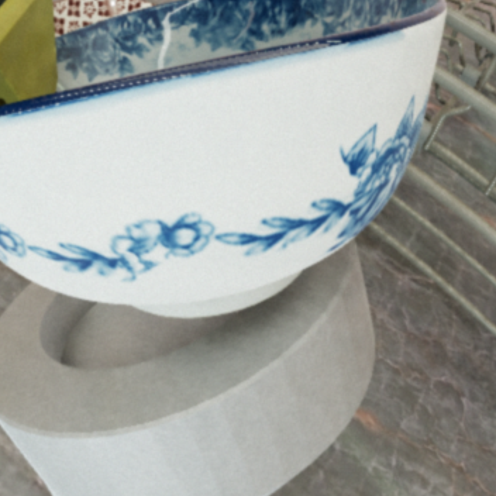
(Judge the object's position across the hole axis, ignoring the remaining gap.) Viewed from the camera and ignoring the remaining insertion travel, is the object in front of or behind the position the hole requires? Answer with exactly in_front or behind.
in_front
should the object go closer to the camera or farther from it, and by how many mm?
farther from the camera, 13 mm
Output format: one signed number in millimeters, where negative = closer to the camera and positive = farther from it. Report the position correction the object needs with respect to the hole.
13
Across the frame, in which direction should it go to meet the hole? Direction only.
left
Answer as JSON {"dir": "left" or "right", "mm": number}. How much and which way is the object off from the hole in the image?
{"dir": "right", "mm": 16}
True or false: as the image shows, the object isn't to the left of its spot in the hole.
True
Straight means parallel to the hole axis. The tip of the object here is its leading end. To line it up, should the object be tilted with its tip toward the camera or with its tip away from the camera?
Tilt it 4.4° with its tip toward the camera.
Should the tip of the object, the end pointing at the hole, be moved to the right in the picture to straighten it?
Yes
